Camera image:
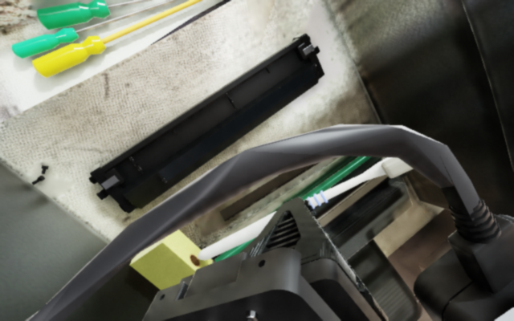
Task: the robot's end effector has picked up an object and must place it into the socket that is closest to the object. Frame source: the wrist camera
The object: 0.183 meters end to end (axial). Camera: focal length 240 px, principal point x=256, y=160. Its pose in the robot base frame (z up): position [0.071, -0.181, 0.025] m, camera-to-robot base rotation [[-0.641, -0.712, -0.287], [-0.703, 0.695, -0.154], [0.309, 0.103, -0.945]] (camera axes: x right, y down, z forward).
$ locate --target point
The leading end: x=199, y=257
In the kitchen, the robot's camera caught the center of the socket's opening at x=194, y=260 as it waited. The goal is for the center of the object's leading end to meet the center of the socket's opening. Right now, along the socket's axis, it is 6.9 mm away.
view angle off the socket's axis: 47.0 degrees
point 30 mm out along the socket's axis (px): x=219, y=245
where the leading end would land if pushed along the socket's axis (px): x=193, y=260
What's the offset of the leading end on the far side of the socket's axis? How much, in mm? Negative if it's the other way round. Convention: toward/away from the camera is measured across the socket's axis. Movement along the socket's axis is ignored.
-1.6
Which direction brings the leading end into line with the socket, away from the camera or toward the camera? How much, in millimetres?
away, 1.6 mm
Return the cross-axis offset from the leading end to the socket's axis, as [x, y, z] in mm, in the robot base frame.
[-1.1, -0.6, -1.1]
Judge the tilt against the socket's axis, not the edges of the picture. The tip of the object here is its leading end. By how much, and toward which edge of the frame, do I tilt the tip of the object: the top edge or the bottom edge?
4.4° toward the bottom edge
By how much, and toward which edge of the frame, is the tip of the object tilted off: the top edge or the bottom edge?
4.4° toward the top edge
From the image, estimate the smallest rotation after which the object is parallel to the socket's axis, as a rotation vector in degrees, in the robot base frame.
[2, 2, 3]
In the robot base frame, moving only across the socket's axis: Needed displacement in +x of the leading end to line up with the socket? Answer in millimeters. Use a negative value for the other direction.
-1.1
